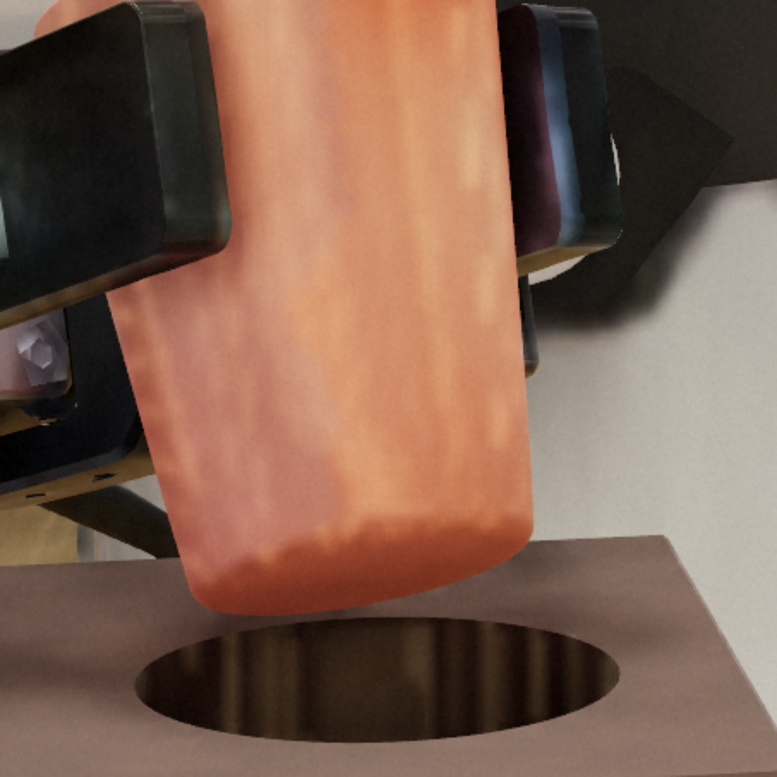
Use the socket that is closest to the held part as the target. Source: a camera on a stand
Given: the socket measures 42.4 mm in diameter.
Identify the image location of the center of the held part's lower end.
(365, 576)
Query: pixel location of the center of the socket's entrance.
(377, 677)
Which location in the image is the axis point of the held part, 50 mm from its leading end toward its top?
(264, 16)
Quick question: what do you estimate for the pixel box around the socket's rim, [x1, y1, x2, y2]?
[134, 617, 619, 742]
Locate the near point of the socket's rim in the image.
(379, 742)
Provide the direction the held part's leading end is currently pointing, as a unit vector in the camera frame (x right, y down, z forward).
[0.18, 0.97, -0.15]
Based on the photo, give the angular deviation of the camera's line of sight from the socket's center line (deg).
75°
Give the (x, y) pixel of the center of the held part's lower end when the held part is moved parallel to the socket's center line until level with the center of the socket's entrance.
(367, 676)
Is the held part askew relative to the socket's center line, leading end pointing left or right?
Right
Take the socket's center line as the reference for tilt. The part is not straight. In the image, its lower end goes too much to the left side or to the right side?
right
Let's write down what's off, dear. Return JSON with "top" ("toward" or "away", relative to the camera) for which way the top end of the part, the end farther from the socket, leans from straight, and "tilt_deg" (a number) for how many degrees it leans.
{"top": "away", "tilt_deg": 25}
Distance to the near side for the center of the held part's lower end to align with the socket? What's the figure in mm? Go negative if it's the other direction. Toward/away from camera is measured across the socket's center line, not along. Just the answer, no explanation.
0.5
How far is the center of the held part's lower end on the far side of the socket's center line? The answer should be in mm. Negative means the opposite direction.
0.5
